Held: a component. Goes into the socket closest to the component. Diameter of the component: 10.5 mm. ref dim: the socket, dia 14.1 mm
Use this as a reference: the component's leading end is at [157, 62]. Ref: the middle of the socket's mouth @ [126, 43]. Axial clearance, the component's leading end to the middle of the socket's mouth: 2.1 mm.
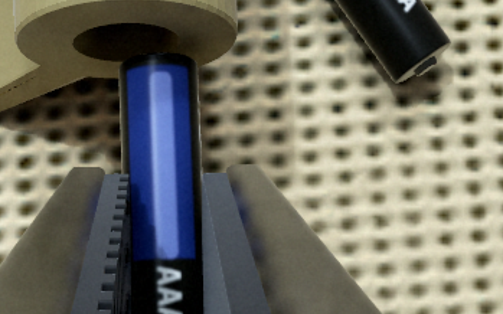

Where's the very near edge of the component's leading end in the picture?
[158, 48]
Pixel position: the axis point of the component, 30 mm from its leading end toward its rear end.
[166, 285]
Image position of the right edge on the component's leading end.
[197, 61]
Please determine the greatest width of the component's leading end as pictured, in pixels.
79 px
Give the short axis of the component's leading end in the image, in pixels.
27 px
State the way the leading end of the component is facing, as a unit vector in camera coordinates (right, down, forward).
[-0.04, -0.99, 0.12]
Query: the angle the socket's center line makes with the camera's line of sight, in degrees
70 deg
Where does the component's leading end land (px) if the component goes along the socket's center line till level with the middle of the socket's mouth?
[157, 47]
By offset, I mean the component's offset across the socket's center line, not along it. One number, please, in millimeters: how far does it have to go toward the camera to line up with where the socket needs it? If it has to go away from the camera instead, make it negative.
+1.9 mm
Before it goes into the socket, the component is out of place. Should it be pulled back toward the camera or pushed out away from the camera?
Pulled back
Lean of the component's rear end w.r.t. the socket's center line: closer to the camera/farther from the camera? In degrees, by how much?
closer, 1 deg
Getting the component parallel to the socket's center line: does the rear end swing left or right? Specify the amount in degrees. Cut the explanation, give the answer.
0 deg
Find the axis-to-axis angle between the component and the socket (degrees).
1 deg
